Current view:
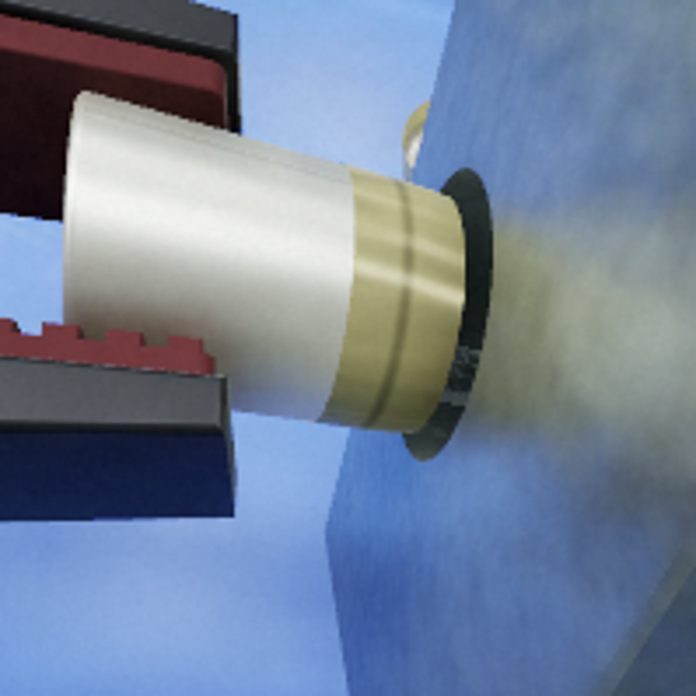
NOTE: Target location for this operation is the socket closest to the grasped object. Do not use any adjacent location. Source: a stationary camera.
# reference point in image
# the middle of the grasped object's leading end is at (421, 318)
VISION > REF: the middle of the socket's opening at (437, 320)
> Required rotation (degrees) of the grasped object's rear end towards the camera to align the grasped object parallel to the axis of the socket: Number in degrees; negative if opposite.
-1
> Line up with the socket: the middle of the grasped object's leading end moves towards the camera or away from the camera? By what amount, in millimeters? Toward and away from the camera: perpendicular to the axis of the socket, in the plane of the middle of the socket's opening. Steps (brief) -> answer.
Leading end at (421, 318), socket at (437, 320)
Gap along the axis ≈ 1.1 mm
Pushed straight in, it lands at (432, 320)
Its miss has a component of 4.8 px away from the camera
Scale that way ≈ 2.94 px/mm
Offset = 4.8 / 2.94 = 1.6 mm
Final answer: 1.6 mm towards
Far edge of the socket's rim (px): (401, 313)
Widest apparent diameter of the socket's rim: 296 px
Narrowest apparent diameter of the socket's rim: 86 px
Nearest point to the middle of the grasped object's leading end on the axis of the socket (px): (426, 318)
